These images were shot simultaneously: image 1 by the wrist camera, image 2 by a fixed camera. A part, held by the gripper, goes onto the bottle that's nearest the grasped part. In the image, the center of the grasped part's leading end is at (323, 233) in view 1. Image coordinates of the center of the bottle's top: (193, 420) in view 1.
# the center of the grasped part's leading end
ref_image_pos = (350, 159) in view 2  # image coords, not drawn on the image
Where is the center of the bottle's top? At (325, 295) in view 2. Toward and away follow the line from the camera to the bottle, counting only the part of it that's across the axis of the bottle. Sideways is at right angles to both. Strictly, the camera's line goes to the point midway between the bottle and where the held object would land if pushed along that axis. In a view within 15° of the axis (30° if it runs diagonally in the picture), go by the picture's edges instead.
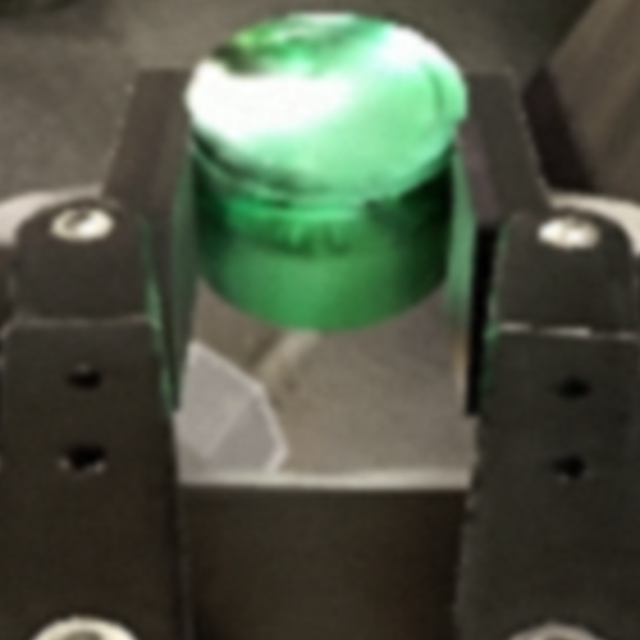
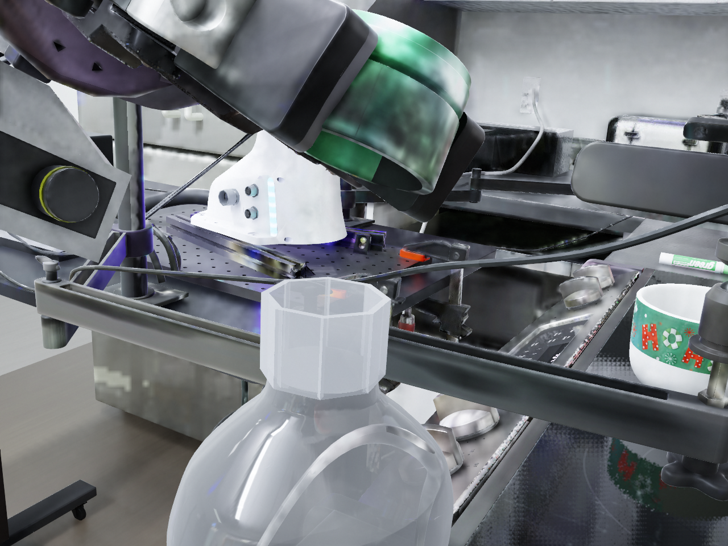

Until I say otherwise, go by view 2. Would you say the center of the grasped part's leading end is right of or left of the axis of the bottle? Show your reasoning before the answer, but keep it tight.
Leading end at (350, 159), bottle at (325, 295)
Gap along the axis ≈ 27.8 mm
Pushed straight on, it lands at (343, 310)
Its miss has a component of 18.3 px right
Scale that way ≈ 5.26 px/mm
Offset = 18.3 / 5.26 = 3.5 mm
Answer: Right
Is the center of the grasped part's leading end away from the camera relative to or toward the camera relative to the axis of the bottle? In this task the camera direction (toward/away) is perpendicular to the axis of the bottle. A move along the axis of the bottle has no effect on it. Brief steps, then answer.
View 2: leading end at (350, 159), bottle at (325, 295)
View 1: leading end at (323, 233), bottle at (193, 420)
Let g be the gap along the axis, d the offset away from view 2's camera, and s the offset to the right in view 2
s ≈ 3.5 mm
In view 2 it looks 23.8 mm out along the axis: 0.95 g + 0.32 d = 23.8
In view 1 it looks 25.5 mm out along the axis: 0.69 g - 0.68 d + 0.24 s = 25.5
Solving: g = 27.8 mm, d = -8.1 mm
Answer: Toward
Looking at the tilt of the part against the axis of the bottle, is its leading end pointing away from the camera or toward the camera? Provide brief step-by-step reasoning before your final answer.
If it were straight, the part would be seen about 82° from end-on
It's seen about 101° from end-on
Its top leans 101 - 82 = 19° away from the camera, so its leading end points toward the camera
Answer: Toward
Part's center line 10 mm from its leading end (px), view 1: (323, 166)
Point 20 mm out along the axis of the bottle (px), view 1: (266, 320)
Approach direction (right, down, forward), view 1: [-0.45, 0.72, 0.53]
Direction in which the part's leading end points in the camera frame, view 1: [0.01, 0.82, 0.57]
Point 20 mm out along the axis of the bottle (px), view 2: (330, 194)
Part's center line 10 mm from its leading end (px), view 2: (372, 107)
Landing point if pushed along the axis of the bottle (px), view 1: (219, 376)
